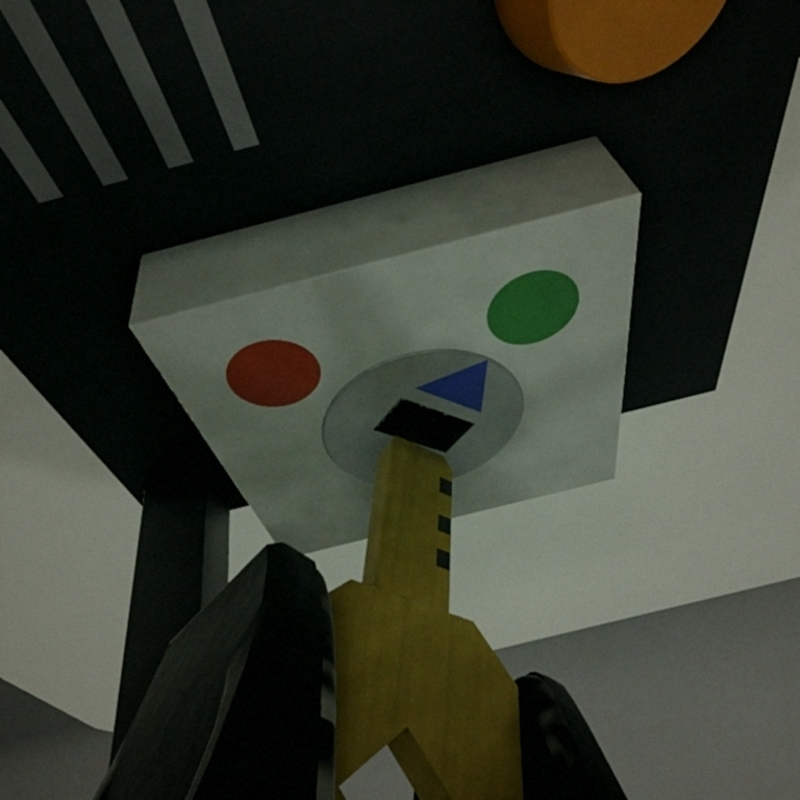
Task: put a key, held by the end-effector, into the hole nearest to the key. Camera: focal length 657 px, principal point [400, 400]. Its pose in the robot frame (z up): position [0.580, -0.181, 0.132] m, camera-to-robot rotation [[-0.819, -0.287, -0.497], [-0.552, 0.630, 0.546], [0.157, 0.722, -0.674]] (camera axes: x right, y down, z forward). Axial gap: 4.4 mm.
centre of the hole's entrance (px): [424, 426]
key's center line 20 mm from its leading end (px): [406, 576]
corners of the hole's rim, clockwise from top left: [402, 401], [468, 425], [444, 449], [379, 428]
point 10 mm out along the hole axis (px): [438, 481]
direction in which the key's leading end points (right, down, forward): [0.08, -0.71, 0.70]
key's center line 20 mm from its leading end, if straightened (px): [445, 577]
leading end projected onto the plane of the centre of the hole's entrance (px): [411, 425]
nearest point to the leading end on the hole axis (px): [430, 449]

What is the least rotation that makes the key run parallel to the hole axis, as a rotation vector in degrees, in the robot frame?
[6, -12, 0]

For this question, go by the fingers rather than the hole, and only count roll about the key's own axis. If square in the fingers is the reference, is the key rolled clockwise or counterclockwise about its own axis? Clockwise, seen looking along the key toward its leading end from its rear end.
counterclockwise

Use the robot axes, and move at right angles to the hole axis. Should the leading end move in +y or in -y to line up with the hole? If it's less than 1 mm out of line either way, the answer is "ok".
ok

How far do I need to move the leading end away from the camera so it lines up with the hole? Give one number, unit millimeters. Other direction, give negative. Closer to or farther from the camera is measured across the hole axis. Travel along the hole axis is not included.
0.9

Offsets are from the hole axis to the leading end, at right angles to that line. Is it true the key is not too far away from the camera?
Yes

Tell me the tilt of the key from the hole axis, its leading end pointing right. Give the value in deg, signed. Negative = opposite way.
13

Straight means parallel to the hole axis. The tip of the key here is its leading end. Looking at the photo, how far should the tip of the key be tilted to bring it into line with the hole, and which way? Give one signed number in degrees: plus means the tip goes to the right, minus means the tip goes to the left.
-13°

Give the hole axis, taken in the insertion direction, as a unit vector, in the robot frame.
[0.00, 0.00, -1.00]

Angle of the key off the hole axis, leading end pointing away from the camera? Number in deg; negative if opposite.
4

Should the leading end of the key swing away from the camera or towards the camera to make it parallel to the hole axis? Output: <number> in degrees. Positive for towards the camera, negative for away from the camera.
4

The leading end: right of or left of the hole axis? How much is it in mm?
1.8 mm left

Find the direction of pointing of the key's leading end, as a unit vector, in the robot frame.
[-0.20, -0.11, -0.97]
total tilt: 13 deg
